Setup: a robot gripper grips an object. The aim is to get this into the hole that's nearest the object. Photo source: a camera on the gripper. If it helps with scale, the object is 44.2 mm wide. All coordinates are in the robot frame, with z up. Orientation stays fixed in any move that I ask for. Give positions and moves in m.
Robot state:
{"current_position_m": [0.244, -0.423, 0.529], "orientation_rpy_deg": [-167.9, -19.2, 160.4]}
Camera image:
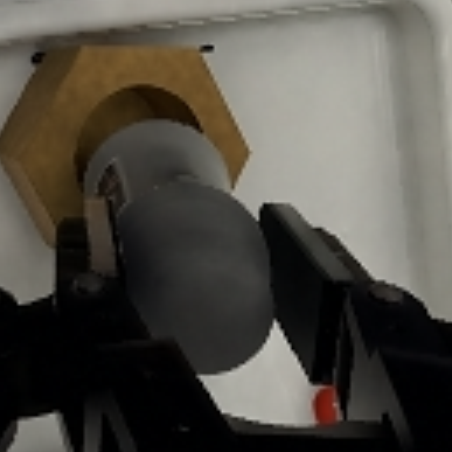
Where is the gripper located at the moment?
[0.244, -0.423, 0.529]
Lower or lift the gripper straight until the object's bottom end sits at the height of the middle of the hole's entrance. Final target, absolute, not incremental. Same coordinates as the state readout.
[0.244, -0.423, 0.519]
